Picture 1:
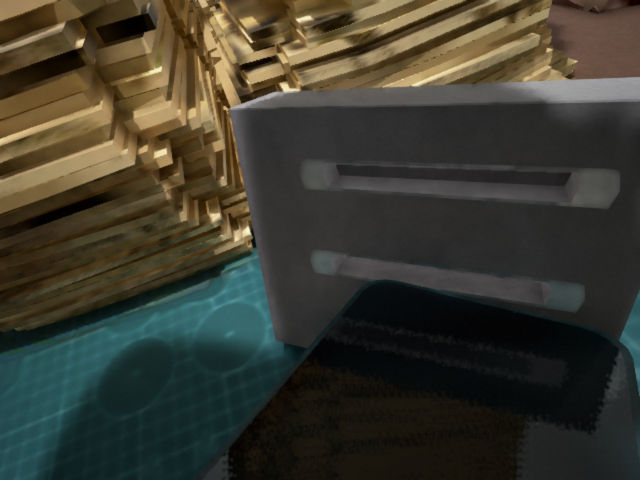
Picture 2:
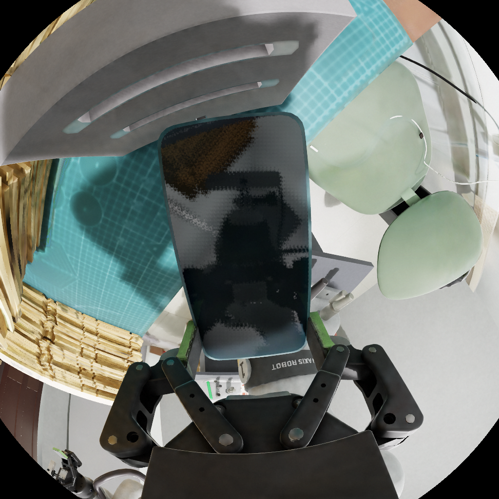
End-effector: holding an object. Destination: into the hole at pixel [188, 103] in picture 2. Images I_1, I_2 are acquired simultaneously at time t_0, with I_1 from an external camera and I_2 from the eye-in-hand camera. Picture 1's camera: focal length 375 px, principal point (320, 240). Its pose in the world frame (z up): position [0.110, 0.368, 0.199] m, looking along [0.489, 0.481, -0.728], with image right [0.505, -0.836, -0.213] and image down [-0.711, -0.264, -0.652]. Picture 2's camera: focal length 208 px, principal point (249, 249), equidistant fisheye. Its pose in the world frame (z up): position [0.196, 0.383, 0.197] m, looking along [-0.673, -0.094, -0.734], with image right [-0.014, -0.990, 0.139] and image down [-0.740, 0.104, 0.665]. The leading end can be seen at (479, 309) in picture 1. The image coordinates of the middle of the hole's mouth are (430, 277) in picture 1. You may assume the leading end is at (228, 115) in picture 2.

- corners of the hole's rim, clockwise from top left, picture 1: (330, 253), (554, 283), (548, 305), (332, 272)
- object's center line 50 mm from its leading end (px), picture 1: (439, 418)
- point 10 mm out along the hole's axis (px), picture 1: (426, 292)
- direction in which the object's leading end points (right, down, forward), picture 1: [0.52, -0.40, 0.75]
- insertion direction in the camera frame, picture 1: [0.37, -0.48, 0.79]
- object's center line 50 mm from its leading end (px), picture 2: (237, 203)
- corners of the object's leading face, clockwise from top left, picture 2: (164, 125), (293, 109), (289, 114), (169, 128)
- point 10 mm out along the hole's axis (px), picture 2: (193, 118)
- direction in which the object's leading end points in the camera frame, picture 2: [-0.10, -0.94, -0.33]
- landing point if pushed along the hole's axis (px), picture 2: (221, 93)
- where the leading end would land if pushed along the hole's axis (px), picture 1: (481, 284)

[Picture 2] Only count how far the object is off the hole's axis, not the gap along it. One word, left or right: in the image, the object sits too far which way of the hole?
right

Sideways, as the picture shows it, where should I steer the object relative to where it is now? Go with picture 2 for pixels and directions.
Further left

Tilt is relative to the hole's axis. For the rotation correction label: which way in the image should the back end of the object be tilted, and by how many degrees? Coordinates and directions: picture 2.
Right, 9°

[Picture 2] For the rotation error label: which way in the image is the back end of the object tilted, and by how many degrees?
Left, 9°

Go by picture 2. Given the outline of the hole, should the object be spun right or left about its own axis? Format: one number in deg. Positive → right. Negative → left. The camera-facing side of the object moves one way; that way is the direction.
0

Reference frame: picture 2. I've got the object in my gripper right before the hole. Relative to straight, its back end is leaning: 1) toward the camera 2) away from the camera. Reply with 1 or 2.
1

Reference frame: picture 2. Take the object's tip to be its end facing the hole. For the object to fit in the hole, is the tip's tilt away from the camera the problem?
Yes

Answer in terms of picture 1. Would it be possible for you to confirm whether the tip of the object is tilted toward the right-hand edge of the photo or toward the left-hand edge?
It is tilted toward the right-hand edge.

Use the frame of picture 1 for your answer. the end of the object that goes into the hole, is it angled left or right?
right
